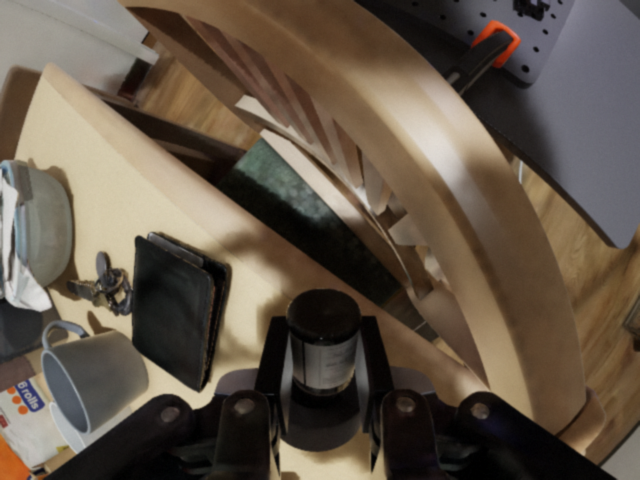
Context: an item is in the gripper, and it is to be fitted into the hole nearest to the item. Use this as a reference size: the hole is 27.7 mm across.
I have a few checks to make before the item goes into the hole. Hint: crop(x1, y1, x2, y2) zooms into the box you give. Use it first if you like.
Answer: crop(240, 270, 430, 460)
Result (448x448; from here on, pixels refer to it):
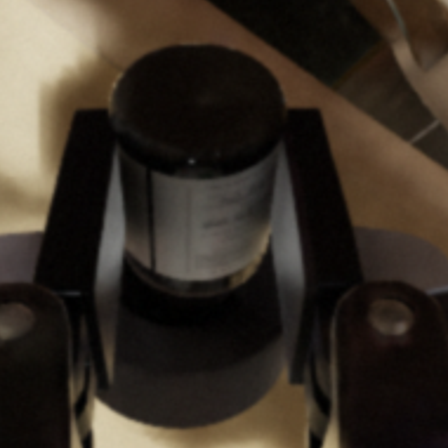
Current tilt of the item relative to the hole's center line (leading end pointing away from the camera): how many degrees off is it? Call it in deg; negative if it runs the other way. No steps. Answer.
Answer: 4
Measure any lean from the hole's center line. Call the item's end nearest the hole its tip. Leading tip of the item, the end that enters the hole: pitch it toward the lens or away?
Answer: Toward the lens
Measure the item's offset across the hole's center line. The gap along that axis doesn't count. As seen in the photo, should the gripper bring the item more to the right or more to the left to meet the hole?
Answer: It should bring it more to the left.
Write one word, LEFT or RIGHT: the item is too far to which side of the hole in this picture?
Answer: RIGHT
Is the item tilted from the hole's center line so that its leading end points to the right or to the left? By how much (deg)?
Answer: 0°
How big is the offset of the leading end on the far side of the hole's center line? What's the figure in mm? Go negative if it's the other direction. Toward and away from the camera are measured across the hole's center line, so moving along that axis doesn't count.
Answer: -2
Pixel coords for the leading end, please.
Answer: (193, 267)
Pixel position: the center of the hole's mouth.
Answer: (179, 269)
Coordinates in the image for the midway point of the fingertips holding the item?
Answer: (198, 154)
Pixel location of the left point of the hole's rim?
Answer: (108, 266)
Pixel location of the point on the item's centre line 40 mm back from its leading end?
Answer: (196, 122)
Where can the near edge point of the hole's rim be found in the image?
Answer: (177, 327)
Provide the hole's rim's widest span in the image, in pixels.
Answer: 142 px
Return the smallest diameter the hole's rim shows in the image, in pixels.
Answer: 109 px
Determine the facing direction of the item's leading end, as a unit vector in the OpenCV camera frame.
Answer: [-0.01, 0.87, 0.49]
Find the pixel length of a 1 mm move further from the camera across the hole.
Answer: 4.0
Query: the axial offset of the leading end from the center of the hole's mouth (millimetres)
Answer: 4 mm
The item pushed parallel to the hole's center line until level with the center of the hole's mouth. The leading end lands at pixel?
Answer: (192, 278)
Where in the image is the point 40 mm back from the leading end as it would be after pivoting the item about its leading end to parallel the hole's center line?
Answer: (197, 110)
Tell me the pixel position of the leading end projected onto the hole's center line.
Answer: (179, 257)
